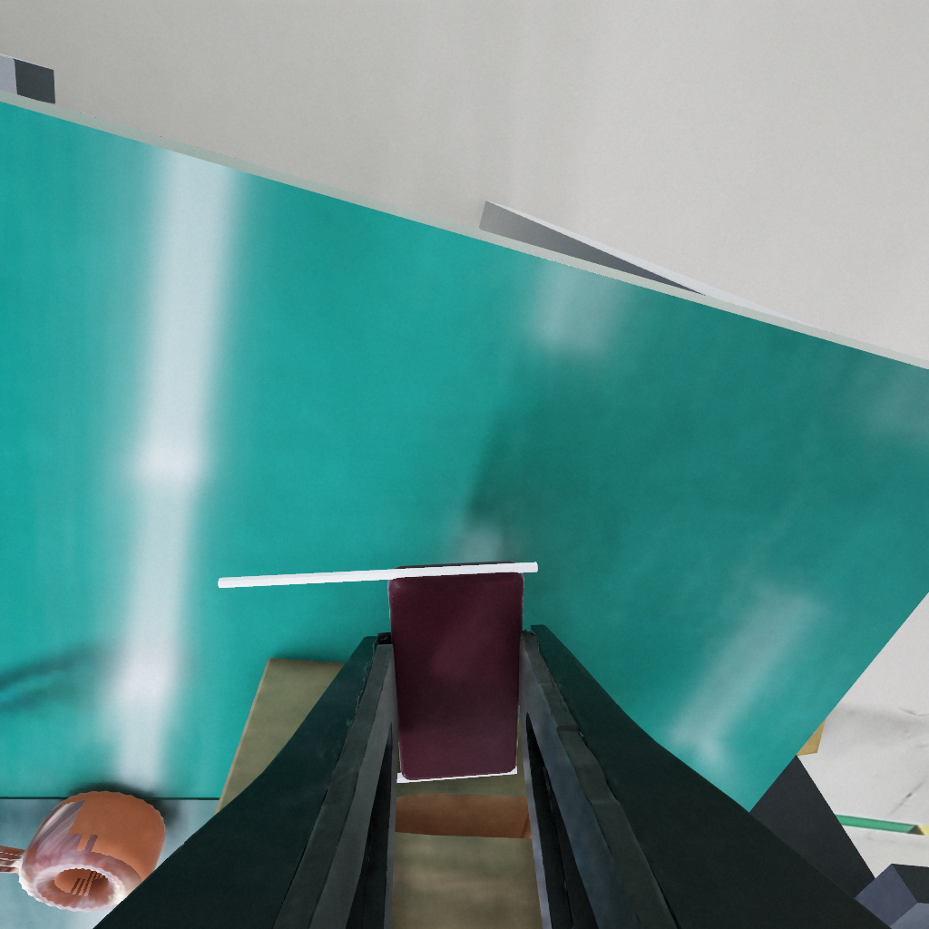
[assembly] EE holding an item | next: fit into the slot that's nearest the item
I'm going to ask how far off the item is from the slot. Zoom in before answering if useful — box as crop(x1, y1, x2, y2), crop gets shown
crop(120, 439, 610, 929)
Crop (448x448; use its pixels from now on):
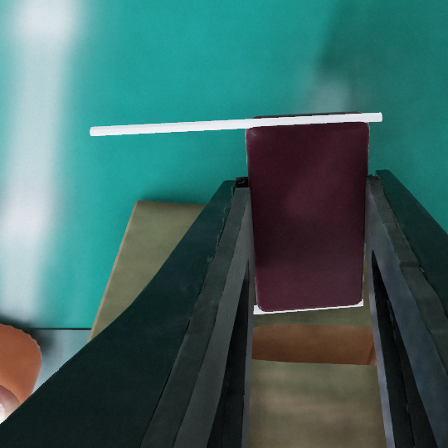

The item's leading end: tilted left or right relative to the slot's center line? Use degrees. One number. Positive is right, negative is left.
10

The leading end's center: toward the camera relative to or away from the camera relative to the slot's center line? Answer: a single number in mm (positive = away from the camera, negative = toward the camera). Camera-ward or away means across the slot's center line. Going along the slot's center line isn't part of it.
-2.0

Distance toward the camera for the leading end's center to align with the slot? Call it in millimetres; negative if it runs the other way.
-2.0

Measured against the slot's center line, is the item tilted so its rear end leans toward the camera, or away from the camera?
away

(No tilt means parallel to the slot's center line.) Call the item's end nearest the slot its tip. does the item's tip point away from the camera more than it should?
no

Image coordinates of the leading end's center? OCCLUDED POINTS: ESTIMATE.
x=253, y=311

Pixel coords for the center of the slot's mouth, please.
x=277, y=341

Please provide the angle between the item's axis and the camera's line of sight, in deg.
43

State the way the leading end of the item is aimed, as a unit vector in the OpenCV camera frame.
[0.02, 0.95, 0.31]

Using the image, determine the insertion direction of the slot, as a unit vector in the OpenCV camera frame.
[-0.15, 0.88, 0.45]

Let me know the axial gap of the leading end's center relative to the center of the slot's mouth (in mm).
11.7

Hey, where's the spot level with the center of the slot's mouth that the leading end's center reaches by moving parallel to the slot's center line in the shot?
x=248, y=346

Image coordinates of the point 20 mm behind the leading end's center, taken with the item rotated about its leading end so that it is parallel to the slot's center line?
x=263, y=244
